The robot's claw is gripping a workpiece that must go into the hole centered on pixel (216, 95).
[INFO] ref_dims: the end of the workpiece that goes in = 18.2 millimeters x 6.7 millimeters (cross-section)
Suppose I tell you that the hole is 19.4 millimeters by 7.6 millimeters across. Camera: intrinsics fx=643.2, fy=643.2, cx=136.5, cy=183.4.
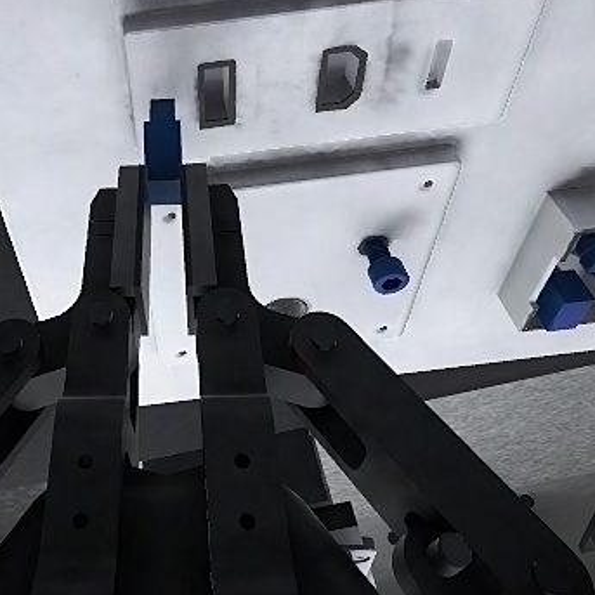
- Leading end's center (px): [164, 123]
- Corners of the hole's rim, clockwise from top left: [203, 69], [229, 66], [229, 119], [204, 122]
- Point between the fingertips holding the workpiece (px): [164, 208]
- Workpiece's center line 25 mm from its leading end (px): [164, 190]
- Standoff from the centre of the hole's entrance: 0.0107 m
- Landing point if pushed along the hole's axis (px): [159, 100]
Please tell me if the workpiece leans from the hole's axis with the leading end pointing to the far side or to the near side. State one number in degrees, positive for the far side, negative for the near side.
-3
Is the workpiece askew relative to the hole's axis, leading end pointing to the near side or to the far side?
Near side
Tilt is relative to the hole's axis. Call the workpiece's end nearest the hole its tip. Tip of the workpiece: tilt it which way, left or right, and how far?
7° to the left
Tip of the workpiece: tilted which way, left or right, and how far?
7° to the right
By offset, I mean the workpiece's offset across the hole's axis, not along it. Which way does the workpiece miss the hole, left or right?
left
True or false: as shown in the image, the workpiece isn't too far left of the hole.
False
